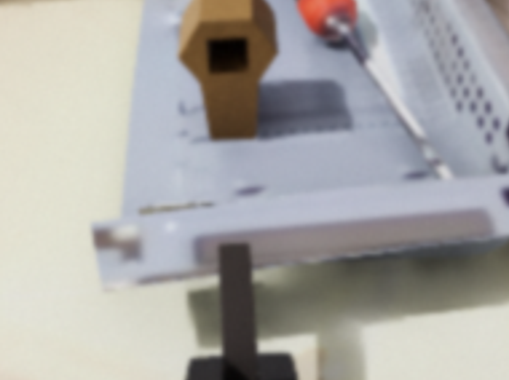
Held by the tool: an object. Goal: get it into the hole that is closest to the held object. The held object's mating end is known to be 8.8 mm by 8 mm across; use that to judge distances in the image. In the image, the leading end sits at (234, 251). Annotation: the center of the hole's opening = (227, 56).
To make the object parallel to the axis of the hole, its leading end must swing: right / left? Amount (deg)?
1 deg right

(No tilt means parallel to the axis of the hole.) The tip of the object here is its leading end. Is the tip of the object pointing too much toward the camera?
Yes

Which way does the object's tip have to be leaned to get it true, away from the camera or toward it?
Away

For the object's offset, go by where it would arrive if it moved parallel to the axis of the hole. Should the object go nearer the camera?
Yes

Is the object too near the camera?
No

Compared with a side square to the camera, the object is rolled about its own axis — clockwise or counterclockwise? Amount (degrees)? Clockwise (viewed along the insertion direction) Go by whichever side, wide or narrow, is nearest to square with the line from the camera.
Can't tell exactly from this view: somewhere between 5 deg clockwise and 24 deg counterclockwise. A closer look or another angle would help.

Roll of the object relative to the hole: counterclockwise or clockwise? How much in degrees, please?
Hard to tell from this view: somewhere between 7 deg clockwise and 23 deg counterclockwise. A closer look or another angle would help.
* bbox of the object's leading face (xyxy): [217, 242, 251, 261]
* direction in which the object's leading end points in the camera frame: [-0.05, -0.87, 0.50]
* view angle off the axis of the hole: 35 deg
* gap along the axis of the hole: 81 mm
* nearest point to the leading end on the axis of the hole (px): (227, 247)
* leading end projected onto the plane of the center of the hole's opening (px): (233, 60)
